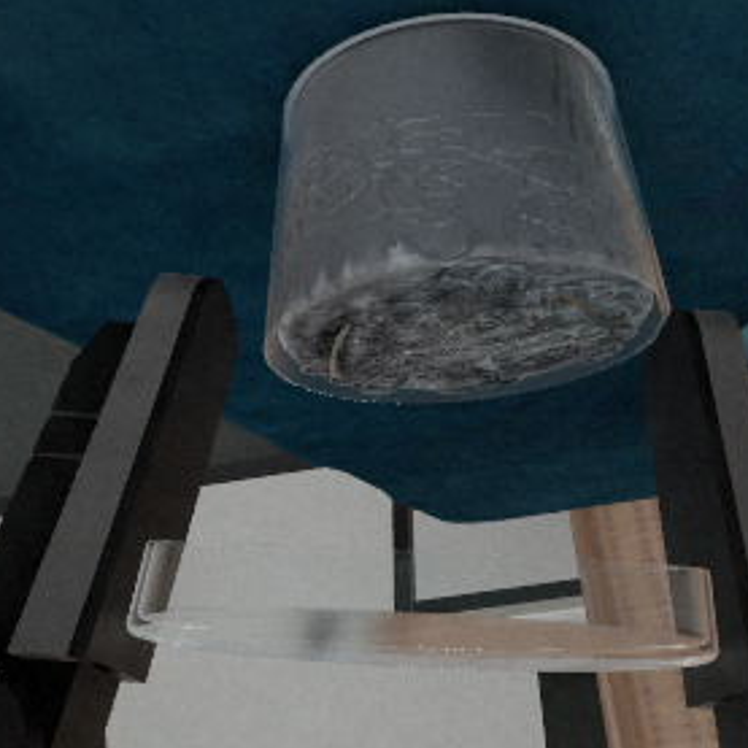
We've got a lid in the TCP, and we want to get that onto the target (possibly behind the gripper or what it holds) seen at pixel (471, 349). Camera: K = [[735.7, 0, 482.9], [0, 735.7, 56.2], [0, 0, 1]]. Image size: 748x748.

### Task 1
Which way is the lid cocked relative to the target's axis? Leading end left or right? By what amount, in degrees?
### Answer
right, 8°
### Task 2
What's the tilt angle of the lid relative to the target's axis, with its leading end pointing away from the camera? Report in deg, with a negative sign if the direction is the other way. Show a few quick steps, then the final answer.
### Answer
If it were straight, the lid would be seen about 85° from end-on
It's seen about 89° from end-on
Its rear end leans 89 - 85 = 4° away from the camera, so its leading end points toward the camera
=> -4
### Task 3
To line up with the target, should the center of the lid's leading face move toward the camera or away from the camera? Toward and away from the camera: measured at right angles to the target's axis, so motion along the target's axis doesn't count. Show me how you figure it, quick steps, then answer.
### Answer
Leading end at (431,557), target at (471,349)
Gap along the axis ≈ 25.3 mm
Pushed straight on, it lands at (420,328)
Its miss has a component of 25.8 px toward the camera
Scale that way ≈ 2.47 px/mm
Offset = 25.8 / 2.47 = 10.4 mm
=> away
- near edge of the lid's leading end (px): (413,550)
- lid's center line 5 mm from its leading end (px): (427,613)
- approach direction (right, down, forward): [-0.10, -0.77, 0.63]
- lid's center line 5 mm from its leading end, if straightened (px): (433,613)
